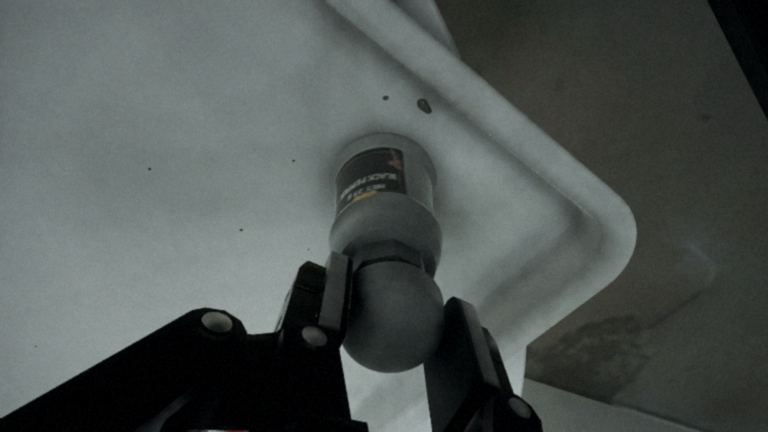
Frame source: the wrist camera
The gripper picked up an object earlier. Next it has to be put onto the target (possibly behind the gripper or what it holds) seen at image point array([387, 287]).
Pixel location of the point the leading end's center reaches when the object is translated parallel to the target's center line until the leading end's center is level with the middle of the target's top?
(388, 288)
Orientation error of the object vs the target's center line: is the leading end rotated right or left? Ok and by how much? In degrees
left, 1°
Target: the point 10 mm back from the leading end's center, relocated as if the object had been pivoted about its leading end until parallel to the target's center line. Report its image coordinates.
(390, 336)
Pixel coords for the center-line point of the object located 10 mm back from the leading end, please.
(391, 329)
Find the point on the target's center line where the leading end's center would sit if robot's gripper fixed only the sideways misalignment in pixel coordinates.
(388, 309)
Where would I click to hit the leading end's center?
(389, 310)
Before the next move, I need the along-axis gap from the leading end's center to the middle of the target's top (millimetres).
10 mm
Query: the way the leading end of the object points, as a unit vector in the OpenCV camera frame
[-0.04, -0.35, 0.94]
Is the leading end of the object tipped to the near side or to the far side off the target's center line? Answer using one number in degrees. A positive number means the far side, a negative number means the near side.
12
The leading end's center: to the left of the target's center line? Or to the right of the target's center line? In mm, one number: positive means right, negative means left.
0
